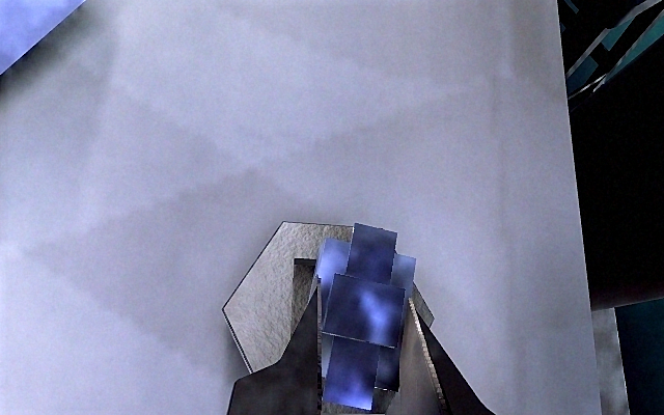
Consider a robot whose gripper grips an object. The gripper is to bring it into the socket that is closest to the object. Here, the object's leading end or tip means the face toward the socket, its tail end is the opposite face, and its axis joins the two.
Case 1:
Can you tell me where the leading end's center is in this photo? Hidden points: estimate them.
x=351, y=316
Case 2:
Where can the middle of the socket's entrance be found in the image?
x=331, y=313
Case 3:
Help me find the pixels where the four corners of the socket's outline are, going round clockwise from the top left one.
x=294, y=257, x=371, y=262, x=371, y=372, x=288, y=370
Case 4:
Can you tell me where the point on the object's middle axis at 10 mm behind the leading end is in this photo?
x=362, y=311
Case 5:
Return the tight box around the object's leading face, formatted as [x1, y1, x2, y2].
[293, 247, 402, 389]
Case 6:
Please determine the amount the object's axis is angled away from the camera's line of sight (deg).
14
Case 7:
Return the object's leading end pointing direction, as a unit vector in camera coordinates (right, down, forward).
[-0.18, 0.30, 0.94]
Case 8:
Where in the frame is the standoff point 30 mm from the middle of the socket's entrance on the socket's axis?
x=357, y=294
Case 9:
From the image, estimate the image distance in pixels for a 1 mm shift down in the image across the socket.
4.1
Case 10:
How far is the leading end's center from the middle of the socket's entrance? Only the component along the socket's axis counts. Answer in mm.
Unclear when looking along the axis: roughly 7 to 20 mm. A look from the side would settle it.
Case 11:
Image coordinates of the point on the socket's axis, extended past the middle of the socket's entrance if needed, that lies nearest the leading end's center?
x=346, y=303
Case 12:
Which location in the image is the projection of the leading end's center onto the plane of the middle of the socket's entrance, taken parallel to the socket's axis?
x=336, y=325
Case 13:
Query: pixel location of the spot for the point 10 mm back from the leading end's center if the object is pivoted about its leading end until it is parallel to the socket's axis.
x=361, y=309
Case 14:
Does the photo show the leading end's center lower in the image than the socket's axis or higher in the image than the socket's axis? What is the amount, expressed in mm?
2.7 mm lower
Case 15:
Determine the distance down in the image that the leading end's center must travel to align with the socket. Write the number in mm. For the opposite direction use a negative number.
-2.7
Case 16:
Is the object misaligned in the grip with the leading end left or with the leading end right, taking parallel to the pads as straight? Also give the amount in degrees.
0 deg
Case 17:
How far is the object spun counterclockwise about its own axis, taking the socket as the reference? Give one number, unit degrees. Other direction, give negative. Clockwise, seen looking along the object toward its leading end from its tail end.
-9
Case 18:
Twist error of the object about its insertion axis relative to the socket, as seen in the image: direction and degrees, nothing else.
clockwise 9°
